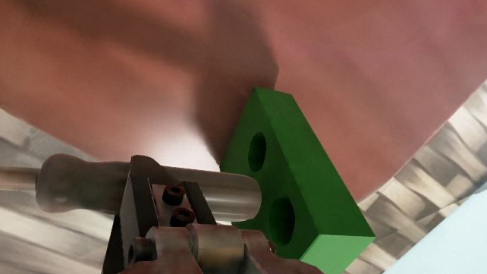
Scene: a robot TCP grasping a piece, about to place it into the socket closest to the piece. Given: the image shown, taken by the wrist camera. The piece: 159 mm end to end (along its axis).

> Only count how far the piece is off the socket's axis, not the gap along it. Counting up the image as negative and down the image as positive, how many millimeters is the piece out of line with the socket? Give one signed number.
-8.2 mm
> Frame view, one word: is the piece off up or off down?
up
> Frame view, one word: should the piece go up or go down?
down
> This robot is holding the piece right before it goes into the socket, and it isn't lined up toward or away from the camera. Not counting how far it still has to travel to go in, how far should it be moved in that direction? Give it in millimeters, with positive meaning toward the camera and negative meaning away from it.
+10.4 mm
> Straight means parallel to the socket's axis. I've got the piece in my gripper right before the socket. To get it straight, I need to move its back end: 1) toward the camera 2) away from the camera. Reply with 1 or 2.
2
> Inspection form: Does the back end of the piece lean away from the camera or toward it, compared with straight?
The back end leans 6° toward the camera.
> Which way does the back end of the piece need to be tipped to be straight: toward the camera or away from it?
The back end needs to be tipped away from the camera.
